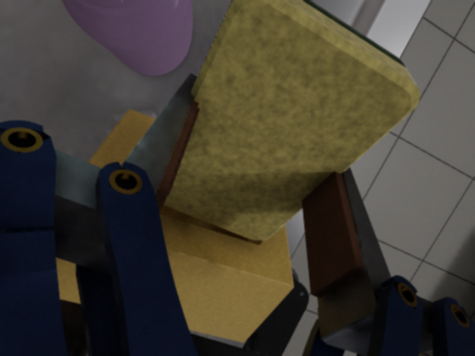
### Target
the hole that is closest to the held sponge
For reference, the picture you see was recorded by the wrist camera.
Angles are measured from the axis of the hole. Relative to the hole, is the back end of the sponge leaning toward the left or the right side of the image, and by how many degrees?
Toward the right side, 7 degrees
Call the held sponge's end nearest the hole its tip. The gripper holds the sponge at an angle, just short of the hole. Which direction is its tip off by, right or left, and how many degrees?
Left, 7 degrees
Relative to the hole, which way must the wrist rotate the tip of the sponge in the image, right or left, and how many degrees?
Right, 7 degrees
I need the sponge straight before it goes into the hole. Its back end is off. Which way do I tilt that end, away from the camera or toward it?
Away from the camera.
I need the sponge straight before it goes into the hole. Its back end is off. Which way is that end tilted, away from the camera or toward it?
Toward the camera.
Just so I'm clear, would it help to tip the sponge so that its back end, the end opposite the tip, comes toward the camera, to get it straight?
No
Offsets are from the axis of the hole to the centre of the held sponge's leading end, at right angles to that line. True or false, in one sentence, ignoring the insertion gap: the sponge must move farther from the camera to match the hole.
True, it must move farther from the camera.
